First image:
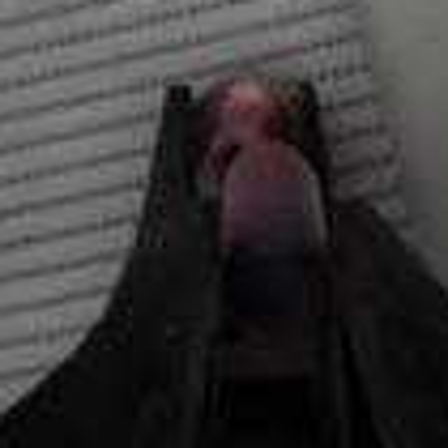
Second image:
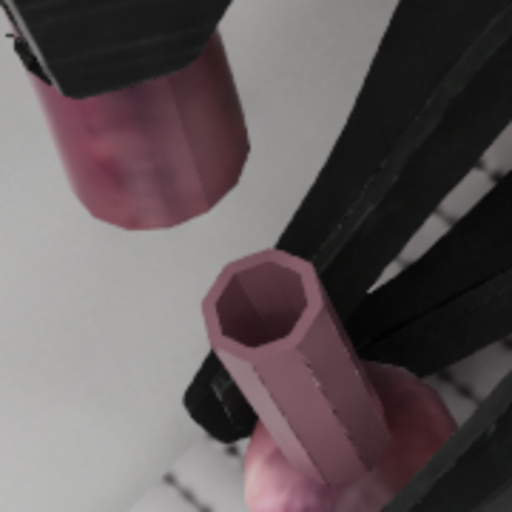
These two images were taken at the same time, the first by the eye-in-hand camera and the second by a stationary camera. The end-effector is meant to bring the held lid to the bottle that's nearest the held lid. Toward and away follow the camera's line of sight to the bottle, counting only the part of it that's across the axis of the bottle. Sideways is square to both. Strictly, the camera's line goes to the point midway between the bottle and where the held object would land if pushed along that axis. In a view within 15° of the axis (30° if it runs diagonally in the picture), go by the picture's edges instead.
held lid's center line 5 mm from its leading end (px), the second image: (147, 123)
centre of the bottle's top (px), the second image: (261, 303)
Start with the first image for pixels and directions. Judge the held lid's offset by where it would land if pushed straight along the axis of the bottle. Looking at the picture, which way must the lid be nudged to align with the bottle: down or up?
Down
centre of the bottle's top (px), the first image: (234, 168)
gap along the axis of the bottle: 15 mm
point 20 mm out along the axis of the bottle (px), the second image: (189, 179)
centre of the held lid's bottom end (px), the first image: (270, 184)
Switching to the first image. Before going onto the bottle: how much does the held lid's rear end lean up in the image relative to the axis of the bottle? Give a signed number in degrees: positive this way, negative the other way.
-9.3
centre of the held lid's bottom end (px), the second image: (161, 163)
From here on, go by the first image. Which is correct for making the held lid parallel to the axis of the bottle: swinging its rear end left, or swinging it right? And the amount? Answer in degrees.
left, 1.0°
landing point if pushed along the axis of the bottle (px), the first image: (270, 163)
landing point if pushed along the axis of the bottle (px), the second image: (218, 258)
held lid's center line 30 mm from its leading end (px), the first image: (275, 282)
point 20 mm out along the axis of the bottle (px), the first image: (228, 197)
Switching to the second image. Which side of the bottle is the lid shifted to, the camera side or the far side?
The far side, 7 mm.
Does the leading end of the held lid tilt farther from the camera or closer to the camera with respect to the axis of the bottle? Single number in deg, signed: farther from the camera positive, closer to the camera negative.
-1.5
